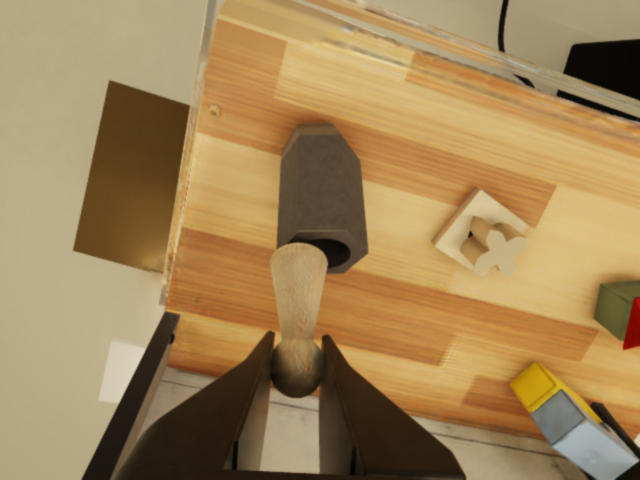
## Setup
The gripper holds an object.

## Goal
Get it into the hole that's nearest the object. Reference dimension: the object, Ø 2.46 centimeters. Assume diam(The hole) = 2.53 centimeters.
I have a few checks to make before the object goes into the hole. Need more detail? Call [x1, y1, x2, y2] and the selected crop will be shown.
[190, 120, 500, 430]
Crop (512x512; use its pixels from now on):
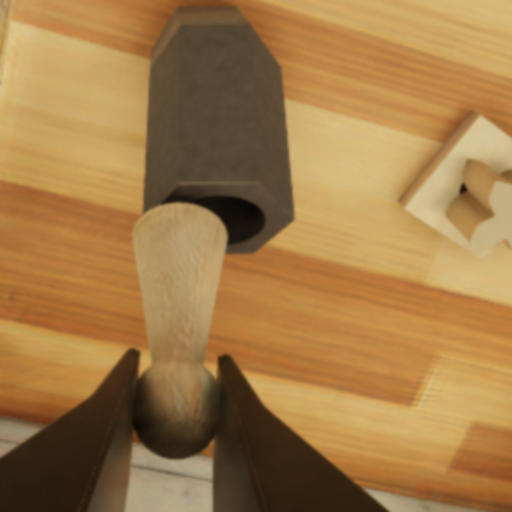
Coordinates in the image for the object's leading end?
[180, 235]
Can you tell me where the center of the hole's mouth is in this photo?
[218, 222]
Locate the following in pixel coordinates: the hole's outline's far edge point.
[217, 245]
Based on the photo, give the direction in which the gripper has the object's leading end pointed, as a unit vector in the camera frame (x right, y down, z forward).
[-0.02, -0.67, 0.74]
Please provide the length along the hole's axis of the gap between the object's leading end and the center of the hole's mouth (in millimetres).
6.4
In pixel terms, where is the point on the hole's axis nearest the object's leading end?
[219, 242]
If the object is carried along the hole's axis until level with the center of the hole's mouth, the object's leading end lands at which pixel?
[180, 215]
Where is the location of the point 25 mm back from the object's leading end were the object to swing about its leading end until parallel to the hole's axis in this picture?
[178, 324]
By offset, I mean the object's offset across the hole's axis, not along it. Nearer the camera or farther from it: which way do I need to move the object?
Farther from it.
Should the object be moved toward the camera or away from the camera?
away from the camera
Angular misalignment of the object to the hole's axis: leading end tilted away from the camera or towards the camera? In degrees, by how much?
14 degrees away
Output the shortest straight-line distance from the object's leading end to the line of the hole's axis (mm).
10.8
